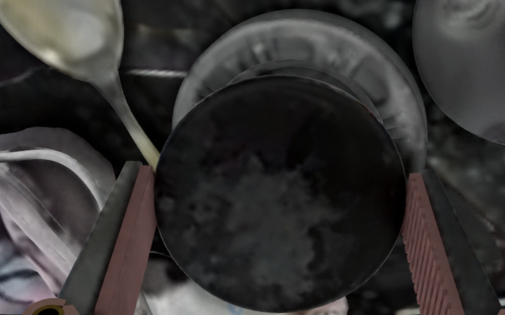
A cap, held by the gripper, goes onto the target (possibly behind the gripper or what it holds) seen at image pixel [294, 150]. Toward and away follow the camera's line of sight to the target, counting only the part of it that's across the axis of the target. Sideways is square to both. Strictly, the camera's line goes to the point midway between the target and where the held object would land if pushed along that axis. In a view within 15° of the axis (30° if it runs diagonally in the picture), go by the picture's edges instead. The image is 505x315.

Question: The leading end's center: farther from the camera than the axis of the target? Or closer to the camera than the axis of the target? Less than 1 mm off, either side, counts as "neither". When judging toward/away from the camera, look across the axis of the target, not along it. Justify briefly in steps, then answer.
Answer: Leading end at [280, 198], target at [294, 150]
Gap along the axis ≈ 18.1 mm
Pushed straight on, it lands at [291, 171]
Its miss has a component of 20.6 px farther from the camera
Scale that way ≈ 3.0 px/mm
Offset = 20.6 / 3.0 = 6.9 mm
So: Farther
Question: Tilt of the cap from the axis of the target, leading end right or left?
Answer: Left
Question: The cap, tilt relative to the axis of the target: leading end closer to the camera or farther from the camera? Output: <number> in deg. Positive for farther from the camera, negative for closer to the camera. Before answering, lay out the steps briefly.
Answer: Leading end at [280, 198]
10 mm back along its center line: [280, 212]
If it were straight, that would be at [272, 215]
The difference has a component of 5.3 px closer to the camera
At about 3.24 px/mm, that's 5.3 / 3.24 = 1.6 mm
Its tail end leans asin(1.6 / 10) = 9° that way, so its leading end points farther from the camera
So: 9
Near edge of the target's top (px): [341, 43]
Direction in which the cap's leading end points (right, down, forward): [-0.01, -0.36, 0.93]
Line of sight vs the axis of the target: 25°
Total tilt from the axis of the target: 13°
